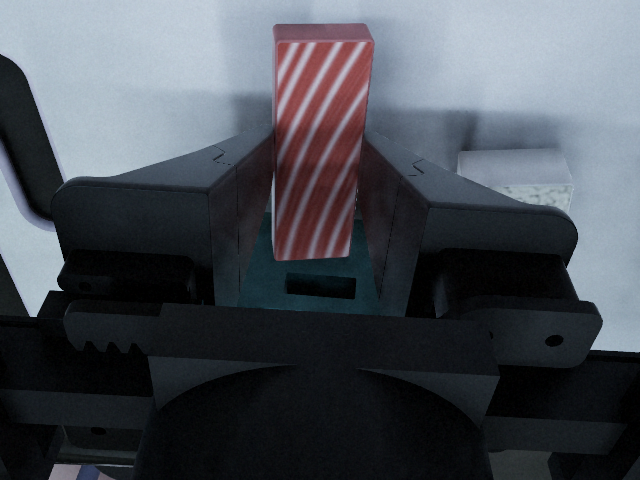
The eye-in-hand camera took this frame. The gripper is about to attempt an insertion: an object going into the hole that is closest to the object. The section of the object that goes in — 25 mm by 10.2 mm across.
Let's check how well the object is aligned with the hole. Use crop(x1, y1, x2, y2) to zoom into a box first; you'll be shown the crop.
crop(100, 30, 490, 420)
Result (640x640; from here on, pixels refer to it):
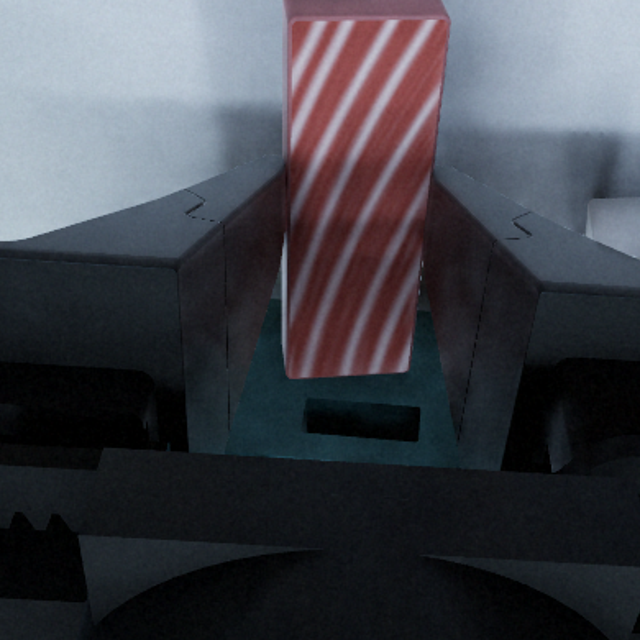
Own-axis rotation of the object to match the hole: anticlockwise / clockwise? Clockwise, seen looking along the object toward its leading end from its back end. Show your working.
Across its leading end, its midline runs from (283, 363) to (406, 356)
Matched to the hole, that would run from (284, 353) to (407, 365)
So it's rolled about 13° anticlockwise
Final answer: Clockwise
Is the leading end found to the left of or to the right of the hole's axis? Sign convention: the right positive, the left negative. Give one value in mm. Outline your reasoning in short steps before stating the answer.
Leading end at (345, 359), hole at (361, 419)
Gap along the axis ≈ 22.5 mm
Pushed straight in, it lands at (343, 437)
Its miss has a component of 17.6 px to the left
Scale that way ≈ 4.57 px/mm
Offset = 17.6 / 4.57 = 3.9 mm
Final answer: -3.9
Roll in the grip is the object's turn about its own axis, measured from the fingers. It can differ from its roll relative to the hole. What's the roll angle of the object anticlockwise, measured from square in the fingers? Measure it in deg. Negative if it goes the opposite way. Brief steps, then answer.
Across its leading end, its midline runs from (283, 363) to (406, 356)
Square in the fingers, that would run from (283, 356) to (407, 363)
So it's rolled about 9° anticlockwise
Final answer: 9
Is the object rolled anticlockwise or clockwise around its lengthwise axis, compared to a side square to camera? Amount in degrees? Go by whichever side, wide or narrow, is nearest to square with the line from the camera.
9 deg anticlockwise
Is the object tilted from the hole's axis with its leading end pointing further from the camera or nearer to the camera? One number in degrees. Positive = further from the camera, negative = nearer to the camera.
1
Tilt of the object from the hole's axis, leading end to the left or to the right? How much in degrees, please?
1 deg left
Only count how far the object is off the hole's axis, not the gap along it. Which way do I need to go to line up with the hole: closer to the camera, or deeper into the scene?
Deeper into the scene.
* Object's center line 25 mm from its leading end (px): (351, 261)
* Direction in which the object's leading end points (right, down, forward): [-0.05, 0.74, 0.67]
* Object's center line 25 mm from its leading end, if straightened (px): (348, 260)
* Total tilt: 1 deg
